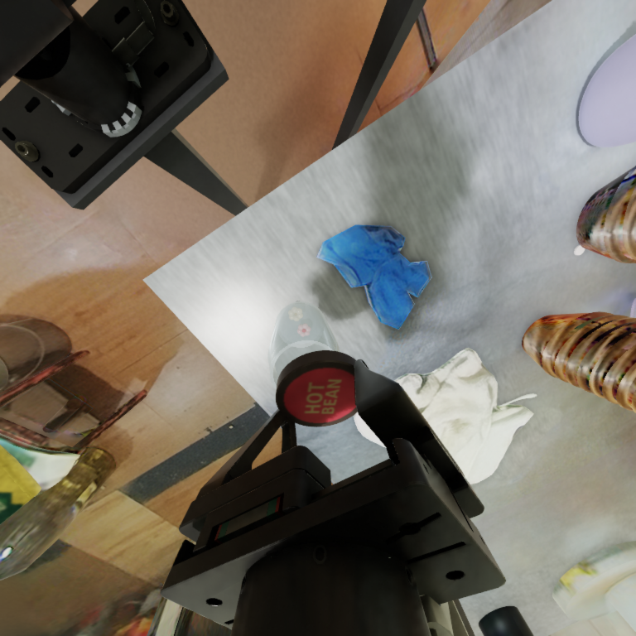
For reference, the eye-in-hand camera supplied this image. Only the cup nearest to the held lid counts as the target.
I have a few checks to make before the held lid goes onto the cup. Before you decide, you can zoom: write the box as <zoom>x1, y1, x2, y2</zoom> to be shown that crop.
<zoom>260, 310, 410, 460</zoom>
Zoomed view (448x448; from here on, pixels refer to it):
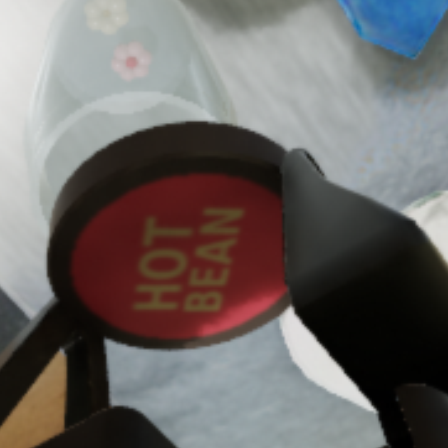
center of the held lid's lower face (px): (184, 228)
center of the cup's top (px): (138, 189)
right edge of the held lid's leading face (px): (314, 206)
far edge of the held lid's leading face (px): (197, 312)
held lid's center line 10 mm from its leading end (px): (189, 258)
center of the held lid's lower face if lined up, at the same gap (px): (140, 213)
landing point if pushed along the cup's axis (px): (179, 203)
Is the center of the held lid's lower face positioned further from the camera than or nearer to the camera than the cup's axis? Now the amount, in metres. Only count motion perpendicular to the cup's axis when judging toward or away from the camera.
0.007 m further
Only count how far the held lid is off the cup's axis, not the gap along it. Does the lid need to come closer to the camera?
Yes.
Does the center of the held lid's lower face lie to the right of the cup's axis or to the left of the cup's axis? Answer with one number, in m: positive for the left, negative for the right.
-0.011
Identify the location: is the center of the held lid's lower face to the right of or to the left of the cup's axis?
right
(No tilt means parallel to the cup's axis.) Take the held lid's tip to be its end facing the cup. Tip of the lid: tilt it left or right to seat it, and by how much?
Left by 2°
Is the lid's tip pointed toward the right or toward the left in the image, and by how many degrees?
Toward the right, 2°
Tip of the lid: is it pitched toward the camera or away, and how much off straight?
Toward, 10°
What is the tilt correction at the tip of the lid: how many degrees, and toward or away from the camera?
10° away from the camera
